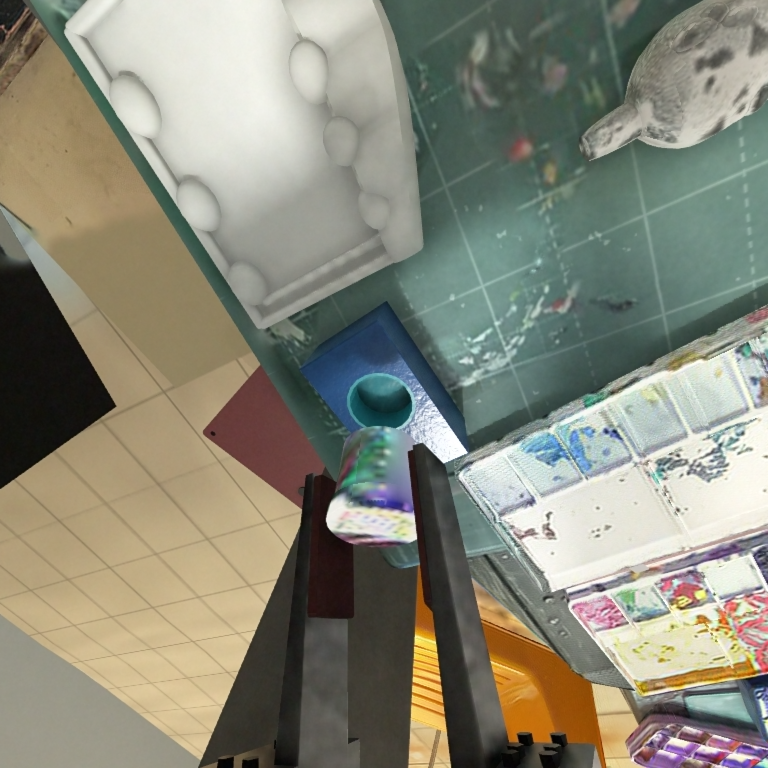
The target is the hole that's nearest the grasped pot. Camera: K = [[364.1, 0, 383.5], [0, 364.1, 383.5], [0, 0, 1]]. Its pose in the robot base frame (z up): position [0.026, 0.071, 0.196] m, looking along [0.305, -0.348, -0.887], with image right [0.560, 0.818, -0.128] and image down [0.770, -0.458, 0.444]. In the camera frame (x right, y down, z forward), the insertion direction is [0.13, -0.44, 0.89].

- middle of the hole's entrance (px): (380, 404)
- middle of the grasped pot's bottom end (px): (380, 449)
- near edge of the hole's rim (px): (387, 376)
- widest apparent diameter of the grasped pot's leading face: 72 px
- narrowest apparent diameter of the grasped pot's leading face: 43 px
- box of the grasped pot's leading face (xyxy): [343, 426, 416, 469]
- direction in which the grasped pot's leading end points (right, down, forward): [0.03, -0.70, 0.72]
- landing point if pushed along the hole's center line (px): (392, 394)
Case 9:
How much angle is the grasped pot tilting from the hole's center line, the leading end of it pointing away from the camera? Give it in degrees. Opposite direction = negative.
-16
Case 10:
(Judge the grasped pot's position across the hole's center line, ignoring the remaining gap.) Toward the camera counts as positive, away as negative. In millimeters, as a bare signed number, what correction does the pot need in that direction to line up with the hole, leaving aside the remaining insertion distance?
-6.9
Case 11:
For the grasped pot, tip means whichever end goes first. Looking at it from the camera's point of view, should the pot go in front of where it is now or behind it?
behind
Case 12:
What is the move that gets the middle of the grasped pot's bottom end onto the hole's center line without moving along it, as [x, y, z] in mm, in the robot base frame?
[1.5, -8.1, 0.0]
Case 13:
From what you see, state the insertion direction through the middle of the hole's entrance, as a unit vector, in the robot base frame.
[0.00, 0.00, -1.00]
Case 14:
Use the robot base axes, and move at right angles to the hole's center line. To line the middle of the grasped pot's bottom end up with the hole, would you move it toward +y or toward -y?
-y
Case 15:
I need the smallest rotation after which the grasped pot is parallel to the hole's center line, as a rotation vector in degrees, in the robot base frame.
[-5, -18, 0]
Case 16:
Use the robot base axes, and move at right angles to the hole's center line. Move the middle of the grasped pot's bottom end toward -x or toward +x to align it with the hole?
+x
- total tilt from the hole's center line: 18 degrees
